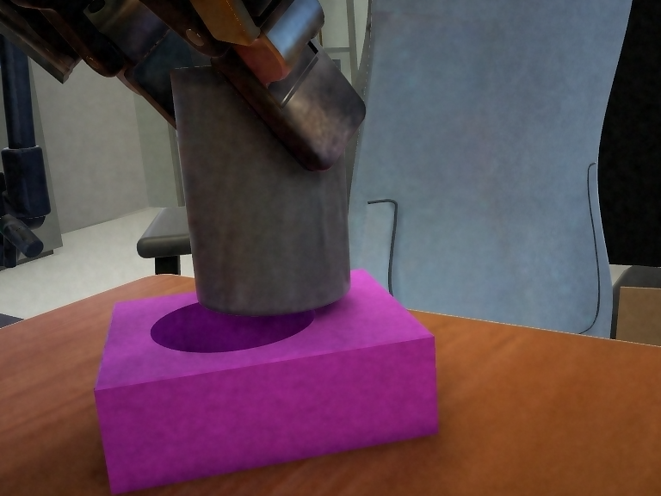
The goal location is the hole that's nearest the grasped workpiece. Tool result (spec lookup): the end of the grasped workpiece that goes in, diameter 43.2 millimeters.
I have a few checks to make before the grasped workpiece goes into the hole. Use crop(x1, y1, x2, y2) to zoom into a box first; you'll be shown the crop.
crop(130, 90, 530, 490)
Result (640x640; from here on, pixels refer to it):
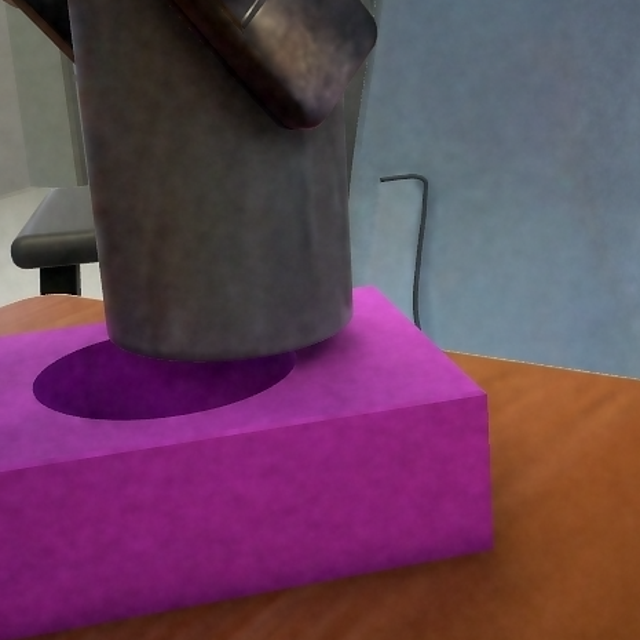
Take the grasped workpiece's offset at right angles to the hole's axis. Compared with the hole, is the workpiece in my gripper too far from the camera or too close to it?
It's too far from the camera.
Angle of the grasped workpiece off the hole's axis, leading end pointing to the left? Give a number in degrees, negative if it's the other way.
+1
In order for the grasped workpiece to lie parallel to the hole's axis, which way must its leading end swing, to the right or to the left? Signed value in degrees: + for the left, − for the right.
-1
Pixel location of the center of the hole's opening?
(166, 368)
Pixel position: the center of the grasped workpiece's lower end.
(231, 321)
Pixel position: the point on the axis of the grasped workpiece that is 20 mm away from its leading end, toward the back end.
(222, 209)
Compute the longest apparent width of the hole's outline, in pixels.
264
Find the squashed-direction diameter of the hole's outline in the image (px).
88
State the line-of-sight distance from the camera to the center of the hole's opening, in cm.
19.3 cm
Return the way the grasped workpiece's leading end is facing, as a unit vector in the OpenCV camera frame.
[0.06, 0.97, 0.24]
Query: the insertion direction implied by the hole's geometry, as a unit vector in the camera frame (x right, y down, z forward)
[0.07, 0.97, 0.25]
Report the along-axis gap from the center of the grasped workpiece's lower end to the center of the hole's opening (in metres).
0.0047
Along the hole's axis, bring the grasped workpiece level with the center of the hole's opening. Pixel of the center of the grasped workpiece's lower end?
(233, 346)
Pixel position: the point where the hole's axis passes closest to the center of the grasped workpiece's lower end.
(163, 341)
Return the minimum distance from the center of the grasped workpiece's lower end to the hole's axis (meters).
0.0138
